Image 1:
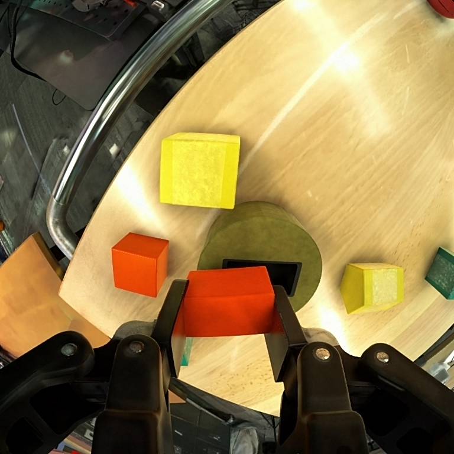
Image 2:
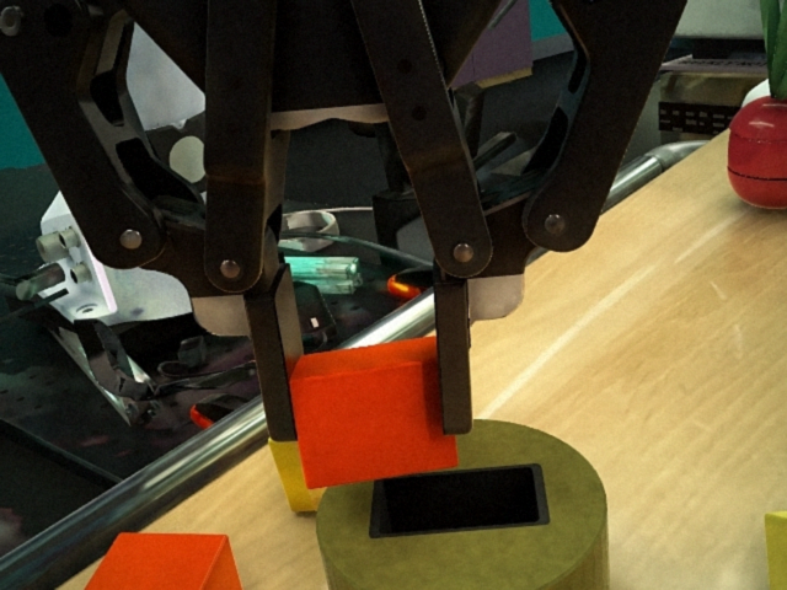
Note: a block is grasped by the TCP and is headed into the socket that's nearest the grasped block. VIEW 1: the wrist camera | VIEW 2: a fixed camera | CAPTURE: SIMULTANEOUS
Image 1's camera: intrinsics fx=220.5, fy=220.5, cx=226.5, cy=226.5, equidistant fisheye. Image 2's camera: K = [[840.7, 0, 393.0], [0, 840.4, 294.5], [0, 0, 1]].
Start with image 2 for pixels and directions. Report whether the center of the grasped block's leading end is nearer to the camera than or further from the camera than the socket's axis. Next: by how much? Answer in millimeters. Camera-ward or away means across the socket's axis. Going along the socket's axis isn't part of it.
Further, 5.3 mm
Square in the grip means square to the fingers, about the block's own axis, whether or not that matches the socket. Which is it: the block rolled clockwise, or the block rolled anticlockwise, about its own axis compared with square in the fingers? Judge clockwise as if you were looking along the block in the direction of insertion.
Anticlockwise
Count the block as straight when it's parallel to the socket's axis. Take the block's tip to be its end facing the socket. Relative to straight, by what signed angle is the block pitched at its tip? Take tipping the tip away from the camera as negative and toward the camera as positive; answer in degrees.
+3°
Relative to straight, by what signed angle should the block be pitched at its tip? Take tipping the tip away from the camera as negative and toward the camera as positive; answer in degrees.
-3°
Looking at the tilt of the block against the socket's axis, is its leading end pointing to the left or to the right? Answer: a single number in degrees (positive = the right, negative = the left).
-1
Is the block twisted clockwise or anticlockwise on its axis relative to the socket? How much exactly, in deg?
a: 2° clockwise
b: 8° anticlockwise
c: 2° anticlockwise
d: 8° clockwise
b
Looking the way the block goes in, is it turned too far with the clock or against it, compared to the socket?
Against it
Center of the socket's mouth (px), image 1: (261, 279)
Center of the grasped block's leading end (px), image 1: (228, 284)
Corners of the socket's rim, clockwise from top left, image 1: (227, 261), (297, 264), (290, 295), (225, 292)
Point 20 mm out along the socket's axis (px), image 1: (265, 301)
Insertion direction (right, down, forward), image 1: [0.04, -0.33, 0.94]
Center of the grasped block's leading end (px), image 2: (381, 458)
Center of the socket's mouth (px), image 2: (458, 499)
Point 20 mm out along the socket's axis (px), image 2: (449, 432)
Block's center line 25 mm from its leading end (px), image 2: (368, 369)
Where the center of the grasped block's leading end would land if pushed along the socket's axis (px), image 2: (387, 496)
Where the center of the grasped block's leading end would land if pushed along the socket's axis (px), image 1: (229, 272)
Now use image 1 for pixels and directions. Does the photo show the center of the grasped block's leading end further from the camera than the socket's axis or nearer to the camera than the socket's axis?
Nearer
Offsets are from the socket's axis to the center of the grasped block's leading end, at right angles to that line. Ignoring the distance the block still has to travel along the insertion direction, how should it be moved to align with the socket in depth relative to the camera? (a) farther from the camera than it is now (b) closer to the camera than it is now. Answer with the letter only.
a
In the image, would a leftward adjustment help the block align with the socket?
No
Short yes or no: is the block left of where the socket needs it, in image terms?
Yes
